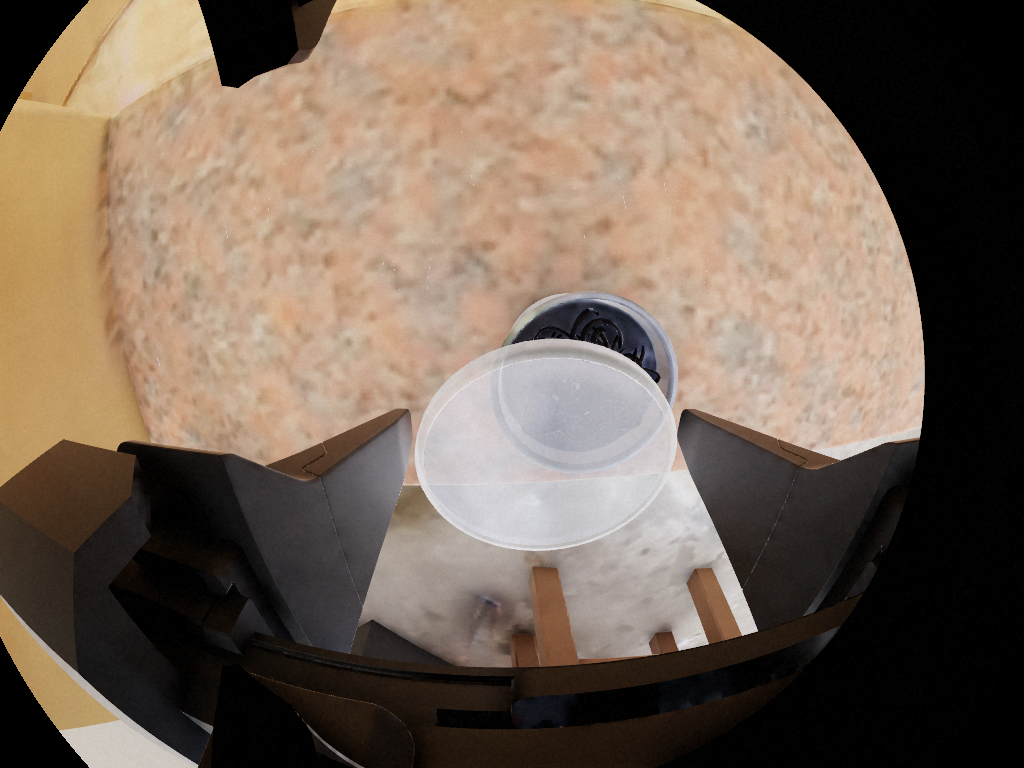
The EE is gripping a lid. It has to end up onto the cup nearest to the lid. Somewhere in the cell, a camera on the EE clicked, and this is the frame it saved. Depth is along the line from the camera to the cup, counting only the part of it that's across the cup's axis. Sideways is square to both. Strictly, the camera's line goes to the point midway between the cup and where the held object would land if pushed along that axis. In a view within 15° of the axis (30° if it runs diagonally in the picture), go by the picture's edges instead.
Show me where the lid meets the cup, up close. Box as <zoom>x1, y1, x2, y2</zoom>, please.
<zoom>370, 180, 910, 720</zoom>
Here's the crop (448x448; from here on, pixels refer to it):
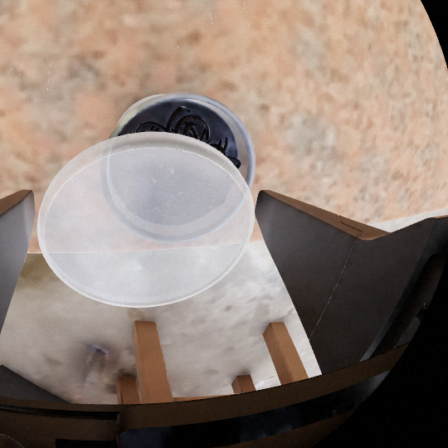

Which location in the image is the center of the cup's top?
(181, 174)

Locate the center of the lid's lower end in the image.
(147, 231)

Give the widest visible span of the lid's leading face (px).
212 px

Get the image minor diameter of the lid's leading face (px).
164 px

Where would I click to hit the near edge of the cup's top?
(152, 98)

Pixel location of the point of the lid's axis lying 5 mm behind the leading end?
(148, 240)

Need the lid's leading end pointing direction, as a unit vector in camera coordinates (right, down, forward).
[-0.02, -0.50, 0.87]

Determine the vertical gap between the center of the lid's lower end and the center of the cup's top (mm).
38 mm

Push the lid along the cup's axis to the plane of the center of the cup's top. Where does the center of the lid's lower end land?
(138, 192)

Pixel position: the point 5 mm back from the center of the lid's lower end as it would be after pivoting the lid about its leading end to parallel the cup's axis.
(148, 238)

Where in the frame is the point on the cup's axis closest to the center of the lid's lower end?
(202, 209)

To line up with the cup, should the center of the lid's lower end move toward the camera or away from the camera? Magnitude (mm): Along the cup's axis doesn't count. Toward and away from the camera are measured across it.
0 mm

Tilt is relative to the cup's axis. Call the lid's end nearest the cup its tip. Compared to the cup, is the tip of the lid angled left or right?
Right.

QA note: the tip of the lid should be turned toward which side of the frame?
Left

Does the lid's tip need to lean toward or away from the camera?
It needs to lean away from the camera.

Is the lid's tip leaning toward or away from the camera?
It's leaning toward the camera.

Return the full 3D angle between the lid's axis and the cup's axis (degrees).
10.7°
